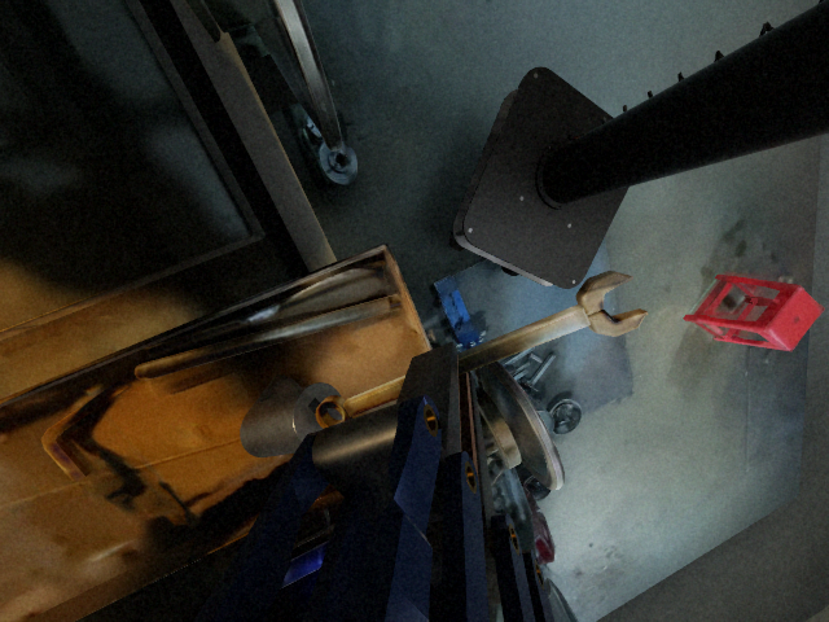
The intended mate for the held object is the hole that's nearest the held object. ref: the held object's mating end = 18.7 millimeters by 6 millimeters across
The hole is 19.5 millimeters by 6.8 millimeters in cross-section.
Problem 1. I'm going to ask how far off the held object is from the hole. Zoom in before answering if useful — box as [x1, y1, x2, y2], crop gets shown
[240, 310, 440, 510]
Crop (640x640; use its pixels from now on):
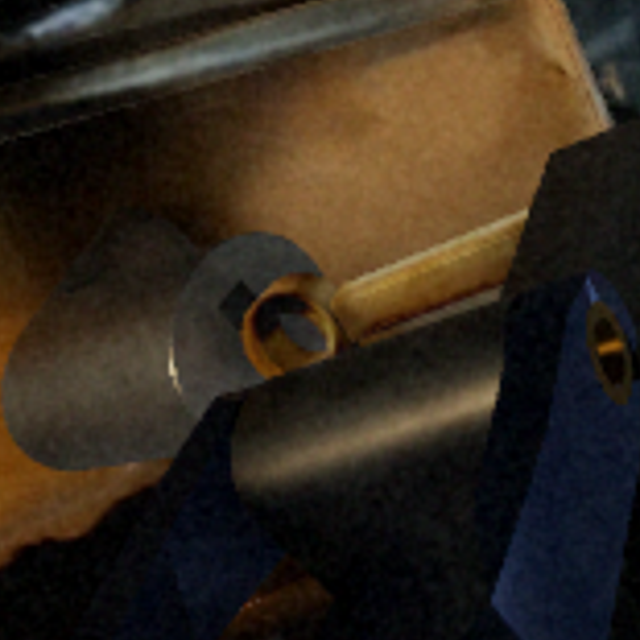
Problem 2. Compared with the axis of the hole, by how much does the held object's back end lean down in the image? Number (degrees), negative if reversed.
-6
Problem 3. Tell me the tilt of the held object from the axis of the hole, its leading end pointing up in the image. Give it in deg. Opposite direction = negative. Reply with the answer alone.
-6
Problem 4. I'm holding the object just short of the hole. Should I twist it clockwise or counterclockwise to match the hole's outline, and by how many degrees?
Counterclockwise, 9 degrees.
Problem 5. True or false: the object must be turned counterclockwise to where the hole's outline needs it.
True
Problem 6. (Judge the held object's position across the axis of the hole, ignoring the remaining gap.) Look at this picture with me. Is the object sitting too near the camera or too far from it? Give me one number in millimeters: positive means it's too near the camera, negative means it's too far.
+5.9 mm
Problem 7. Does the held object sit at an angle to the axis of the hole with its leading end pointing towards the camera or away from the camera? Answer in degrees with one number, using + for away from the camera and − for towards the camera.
-9
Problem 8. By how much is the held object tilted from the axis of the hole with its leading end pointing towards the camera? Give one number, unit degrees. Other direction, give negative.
9
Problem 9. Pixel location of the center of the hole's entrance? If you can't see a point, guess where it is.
(262, 331)
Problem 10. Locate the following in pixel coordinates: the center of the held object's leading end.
(260, 349)
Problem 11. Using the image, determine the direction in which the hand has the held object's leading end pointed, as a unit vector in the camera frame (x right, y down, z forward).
[-0.86, 0.43, 0.28]
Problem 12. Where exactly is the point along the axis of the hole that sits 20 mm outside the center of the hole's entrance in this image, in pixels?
(338, 312)
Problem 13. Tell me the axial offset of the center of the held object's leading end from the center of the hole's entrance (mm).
6.5
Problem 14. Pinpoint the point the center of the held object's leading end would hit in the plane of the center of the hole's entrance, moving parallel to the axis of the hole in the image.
(236, 355)
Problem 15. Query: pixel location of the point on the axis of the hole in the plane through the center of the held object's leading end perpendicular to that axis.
(286, 325)
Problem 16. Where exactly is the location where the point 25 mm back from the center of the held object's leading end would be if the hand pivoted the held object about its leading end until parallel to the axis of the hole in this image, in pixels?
(364, 325)
